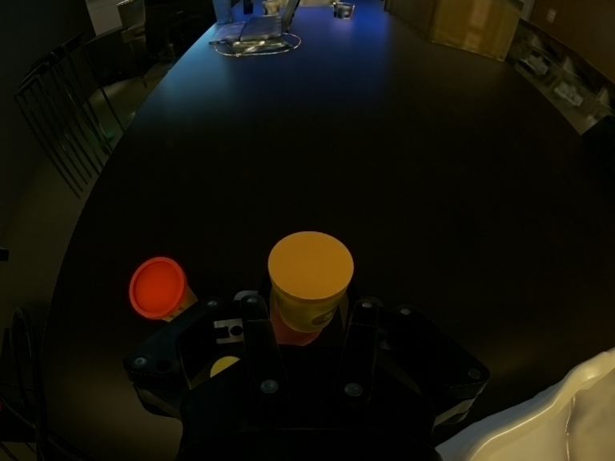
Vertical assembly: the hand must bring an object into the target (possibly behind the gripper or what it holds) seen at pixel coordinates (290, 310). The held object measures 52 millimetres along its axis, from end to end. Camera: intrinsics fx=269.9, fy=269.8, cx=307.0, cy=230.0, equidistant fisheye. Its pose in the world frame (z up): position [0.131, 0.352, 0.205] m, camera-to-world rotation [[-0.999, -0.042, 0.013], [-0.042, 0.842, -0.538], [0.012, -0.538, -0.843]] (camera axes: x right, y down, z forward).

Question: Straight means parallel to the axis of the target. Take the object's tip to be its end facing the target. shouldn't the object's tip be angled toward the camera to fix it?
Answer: no
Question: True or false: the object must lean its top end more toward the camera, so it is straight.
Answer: True
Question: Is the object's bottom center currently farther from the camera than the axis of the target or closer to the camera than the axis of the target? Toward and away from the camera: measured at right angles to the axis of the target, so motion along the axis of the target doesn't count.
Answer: closer
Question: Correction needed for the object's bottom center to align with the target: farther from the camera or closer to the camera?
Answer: farther
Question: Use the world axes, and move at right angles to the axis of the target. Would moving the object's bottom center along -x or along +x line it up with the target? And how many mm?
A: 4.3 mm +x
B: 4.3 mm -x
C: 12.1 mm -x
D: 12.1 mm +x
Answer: D
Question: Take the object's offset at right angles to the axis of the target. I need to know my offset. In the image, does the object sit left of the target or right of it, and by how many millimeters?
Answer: Right of it, 11.8 mm
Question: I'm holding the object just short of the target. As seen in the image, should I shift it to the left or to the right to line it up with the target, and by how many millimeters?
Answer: To the left, 11.8 mm
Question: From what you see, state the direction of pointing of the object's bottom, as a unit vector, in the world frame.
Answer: [0.03, 0.21, -0.98]
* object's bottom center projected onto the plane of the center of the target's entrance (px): (306, 313)
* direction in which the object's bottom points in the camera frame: [-0.05, 0.70, 0.71]
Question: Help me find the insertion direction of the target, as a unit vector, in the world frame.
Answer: [0.00, 0.00, -1.00]
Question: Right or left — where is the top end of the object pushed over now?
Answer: It is pushed over to the right.
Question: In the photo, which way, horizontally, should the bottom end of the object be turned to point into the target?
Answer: Right
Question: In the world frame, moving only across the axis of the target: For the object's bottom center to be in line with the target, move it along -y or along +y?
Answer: -y
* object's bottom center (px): (306, 308)
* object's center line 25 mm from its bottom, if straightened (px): (307, 296)
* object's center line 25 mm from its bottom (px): (308, 289)
